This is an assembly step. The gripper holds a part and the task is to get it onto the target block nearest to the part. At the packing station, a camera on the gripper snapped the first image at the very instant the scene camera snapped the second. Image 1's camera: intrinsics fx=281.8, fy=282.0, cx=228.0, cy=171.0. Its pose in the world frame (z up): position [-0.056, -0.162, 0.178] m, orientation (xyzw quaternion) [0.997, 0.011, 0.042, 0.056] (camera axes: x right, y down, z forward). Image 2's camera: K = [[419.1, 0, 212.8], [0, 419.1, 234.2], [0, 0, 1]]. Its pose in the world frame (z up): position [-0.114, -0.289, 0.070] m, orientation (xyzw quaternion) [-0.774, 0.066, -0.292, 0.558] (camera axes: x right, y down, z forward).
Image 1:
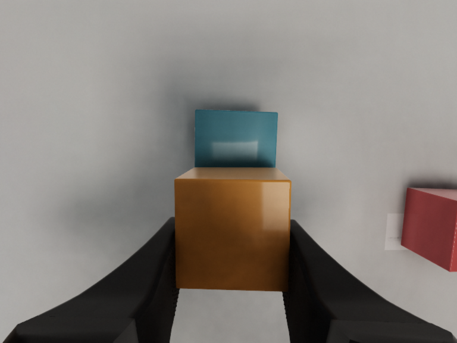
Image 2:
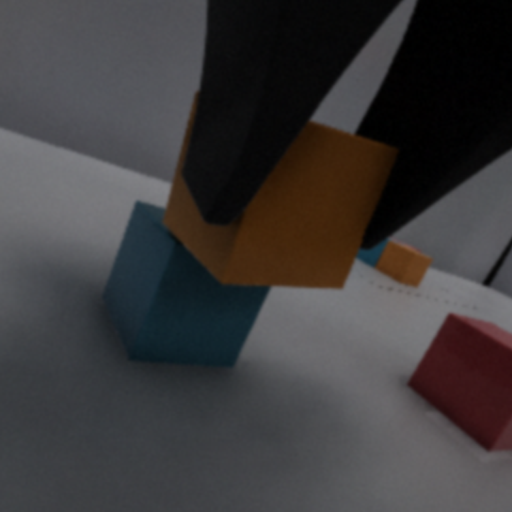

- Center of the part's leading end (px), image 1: [234, 208]
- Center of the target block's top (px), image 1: [236, 152]
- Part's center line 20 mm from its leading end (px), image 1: [233, 219]
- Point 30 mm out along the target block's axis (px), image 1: [244, 155]
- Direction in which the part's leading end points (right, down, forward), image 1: [0.05, -0.12, 0.99]
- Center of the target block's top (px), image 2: [205, 232]
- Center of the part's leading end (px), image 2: [247, 254]
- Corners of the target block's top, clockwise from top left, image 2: [135, 199], [226, 225], [282, 268], [175, 242]
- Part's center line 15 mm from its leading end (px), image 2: [263, 206]
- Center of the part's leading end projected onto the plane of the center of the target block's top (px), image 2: [242, 265]
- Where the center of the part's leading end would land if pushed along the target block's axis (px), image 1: [233, 206]
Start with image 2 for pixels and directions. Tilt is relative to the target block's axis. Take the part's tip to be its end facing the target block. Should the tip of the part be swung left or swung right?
It should be swung left.
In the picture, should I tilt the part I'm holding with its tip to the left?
Yes
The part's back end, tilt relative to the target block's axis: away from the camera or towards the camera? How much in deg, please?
5° towards
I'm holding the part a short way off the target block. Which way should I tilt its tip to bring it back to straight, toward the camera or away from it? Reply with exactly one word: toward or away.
toward
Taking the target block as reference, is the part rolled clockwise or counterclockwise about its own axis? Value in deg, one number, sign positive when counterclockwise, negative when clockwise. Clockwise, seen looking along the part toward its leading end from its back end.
1
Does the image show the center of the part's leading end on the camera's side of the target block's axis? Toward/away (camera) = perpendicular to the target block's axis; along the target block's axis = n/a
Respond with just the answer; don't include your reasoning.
Yes
